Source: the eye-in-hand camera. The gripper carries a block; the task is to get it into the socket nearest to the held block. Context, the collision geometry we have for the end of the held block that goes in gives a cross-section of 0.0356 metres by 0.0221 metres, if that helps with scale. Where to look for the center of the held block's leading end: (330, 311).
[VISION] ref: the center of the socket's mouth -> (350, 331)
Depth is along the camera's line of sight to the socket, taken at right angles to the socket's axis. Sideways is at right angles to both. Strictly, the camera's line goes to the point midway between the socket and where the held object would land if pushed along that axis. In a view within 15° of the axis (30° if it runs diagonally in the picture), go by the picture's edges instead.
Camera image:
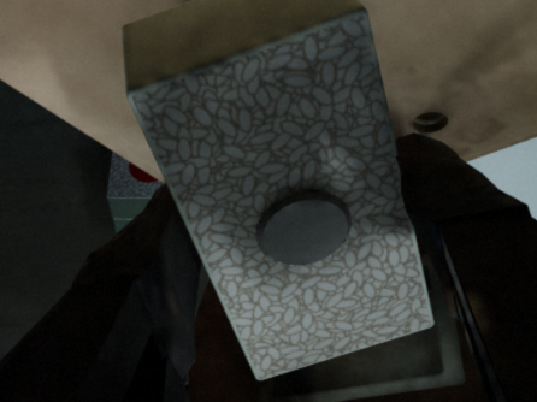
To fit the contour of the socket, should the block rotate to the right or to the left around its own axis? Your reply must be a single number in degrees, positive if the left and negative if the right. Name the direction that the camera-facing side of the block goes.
17
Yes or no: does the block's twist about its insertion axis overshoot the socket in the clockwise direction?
No
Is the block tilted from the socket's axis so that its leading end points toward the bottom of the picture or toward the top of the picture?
down
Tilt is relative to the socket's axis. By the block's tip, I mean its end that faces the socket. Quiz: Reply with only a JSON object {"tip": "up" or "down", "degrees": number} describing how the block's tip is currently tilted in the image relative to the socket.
{"tip": "down", "degrees": 19}
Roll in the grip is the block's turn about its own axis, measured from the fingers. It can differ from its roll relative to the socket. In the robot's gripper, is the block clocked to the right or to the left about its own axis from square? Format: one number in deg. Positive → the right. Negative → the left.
13
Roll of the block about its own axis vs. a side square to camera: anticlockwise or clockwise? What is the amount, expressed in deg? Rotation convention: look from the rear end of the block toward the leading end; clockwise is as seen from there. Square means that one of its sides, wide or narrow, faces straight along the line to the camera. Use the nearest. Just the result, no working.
anticlockwise, 1 deg
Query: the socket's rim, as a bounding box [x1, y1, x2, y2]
[271, 264, 444, 398]
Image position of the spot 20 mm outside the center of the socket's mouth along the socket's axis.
(309, 295)
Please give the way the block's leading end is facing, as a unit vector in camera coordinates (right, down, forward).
[0.31, 0.78, 0.55]
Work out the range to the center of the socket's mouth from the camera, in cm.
17.3 cm
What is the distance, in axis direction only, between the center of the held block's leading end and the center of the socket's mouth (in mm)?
10 mm
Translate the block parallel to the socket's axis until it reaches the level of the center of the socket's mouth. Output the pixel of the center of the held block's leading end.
(350, 330)
